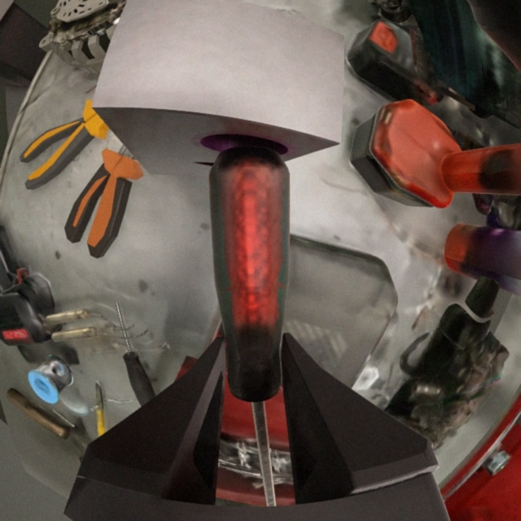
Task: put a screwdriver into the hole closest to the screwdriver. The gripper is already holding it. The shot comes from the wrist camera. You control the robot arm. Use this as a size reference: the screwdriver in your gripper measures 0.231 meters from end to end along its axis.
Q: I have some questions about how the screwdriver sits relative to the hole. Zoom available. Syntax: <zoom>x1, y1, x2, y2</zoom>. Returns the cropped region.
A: <zoom>100, 30, 420, 350</zoom>
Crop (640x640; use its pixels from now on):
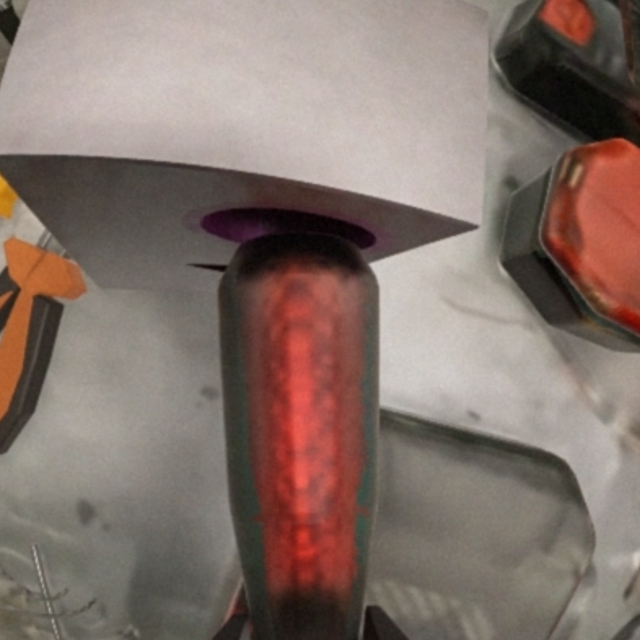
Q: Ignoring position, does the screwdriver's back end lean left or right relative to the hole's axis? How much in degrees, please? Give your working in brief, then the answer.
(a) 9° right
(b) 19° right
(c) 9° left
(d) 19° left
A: Leading end at [295, 243]
50 mm back along its center line: [311, 505]
If it were straight, that would be at [269, 501]
The difference has a component of 41.5 px right
At about 5.18 px/mm, that's 41.5 / 5.18 = 8.0 mm
Its back end leans asin(8.0 / 50) = 9° that way, so its leading end points left
So: a
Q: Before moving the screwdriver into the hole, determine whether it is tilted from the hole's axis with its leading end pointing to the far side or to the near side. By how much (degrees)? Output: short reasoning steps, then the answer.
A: If it were straight, the screwdriver would be seen about 77° from end-on
It's seen about 74° from end-on
Its back end leans 77 - 74 = 3° to the near side, so its leading end points to the far side
So: 3° to the far side
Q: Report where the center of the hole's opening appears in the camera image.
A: [288, 232]
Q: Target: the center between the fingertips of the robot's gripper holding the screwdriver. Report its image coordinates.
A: [305, 631]
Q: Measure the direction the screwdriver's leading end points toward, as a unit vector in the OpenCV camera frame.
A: [-0.06, -0.99, -0.13]
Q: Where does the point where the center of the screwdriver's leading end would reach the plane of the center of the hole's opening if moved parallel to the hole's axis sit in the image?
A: [296, 233]
